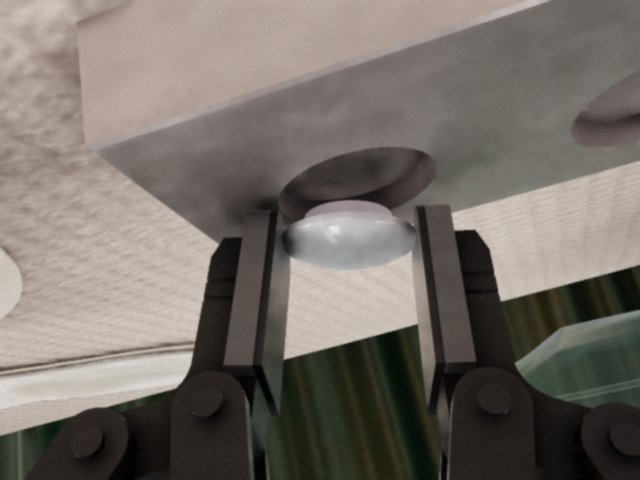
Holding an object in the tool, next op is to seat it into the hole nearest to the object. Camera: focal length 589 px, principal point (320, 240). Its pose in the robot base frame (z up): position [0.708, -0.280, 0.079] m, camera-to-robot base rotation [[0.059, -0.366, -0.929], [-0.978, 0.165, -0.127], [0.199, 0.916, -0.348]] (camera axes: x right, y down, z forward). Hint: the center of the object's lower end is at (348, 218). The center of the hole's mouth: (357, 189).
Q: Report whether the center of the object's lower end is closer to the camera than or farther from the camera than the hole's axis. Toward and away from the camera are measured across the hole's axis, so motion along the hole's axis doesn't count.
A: Farther
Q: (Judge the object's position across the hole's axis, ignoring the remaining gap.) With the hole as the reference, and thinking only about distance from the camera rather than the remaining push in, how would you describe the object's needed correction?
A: Closer to the camera
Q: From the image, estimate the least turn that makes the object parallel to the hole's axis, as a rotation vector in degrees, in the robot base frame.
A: [11, 1, 0]
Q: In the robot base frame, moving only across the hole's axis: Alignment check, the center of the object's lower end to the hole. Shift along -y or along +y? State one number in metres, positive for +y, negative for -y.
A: -0.0028
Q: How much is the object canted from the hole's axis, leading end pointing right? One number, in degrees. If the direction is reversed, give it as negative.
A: +11
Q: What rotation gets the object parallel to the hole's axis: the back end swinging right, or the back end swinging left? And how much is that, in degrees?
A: Right, 11 degrees
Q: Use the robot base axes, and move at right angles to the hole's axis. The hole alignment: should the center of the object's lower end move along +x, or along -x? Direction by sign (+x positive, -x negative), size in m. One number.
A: +0.0039
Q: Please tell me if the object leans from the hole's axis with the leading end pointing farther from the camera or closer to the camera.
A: Farther
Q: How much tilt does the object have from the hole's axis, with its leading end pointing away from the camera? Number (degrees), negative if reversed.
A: +2
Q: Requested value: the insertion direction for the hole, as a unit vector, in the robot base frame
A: [0.00, 0.00, -1.00]
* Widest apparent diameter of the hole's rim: 163 px
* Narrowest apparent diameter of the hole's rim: 67 px
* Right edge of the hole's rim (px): (436, 170)
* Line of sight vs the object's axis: 67 degrees
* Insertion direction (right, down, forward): [-0.20, -0.92, 0.35]
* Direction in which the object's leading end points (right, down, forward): [-0.01, -0.93, 0.36]
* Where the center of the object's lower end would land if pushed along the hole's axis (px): (343, 199)
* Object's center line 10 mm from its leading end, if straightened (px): (358, 260)
